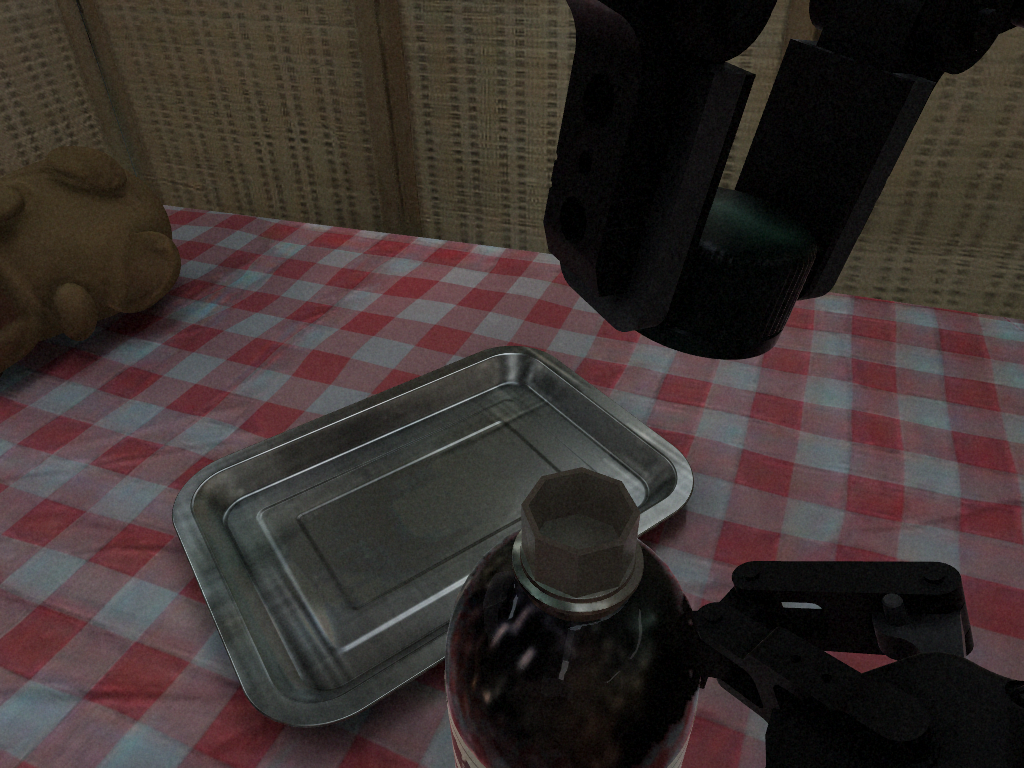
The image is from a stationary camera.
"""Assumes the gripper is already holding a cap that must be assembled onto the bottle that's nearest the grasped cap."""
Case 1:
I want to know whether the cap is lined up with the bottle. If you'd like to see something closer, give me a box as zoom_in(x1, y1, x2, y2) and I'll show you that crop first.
zoom_in(400, 140, 1000, 740)
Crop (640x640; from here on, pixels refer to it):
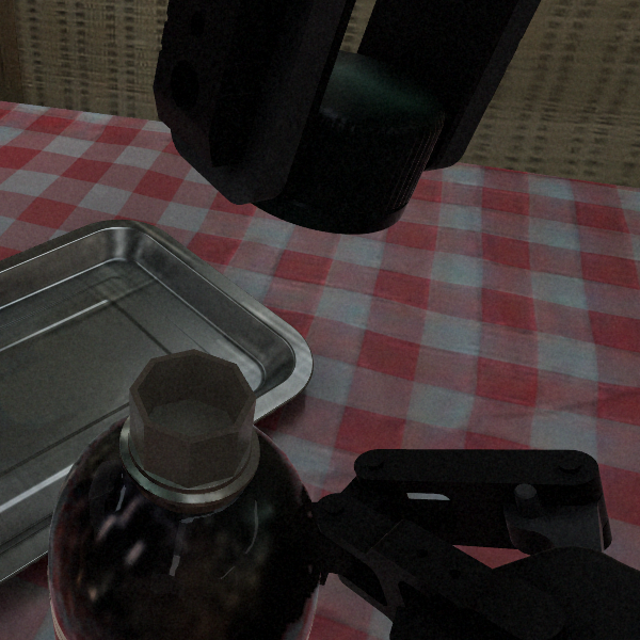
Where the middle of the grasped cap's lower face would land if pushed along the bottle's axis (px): (279, 380)
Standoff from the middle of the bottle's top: 45.5 mm
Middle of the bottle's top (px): (192, 392)
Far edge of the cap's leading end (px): (309, 141)
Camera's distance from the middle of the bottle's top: 14.8 cm
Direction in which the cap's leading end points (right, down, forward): [-0.15, 0.79, 0.59]

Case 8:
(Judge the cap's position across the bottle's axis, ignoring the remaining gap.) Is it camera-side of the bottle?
No.

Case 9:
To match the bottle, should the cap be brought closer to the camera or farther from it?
Closer

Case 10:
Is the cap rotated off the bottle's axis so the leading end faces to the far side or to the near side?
Near side

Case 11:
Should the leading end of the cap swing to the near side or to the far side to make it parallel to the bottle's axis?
Far side
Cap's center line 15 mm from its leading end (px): (341, 95)
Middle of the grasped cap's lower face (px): (310, 181)
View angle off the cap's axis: 63.3°

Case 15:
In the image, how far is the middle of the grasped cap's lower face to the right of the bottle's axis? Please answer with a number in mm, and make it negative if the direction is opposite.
+16.5

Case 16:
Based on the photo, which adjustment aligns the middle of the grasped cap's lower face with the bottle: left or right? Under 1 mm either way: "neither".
Left
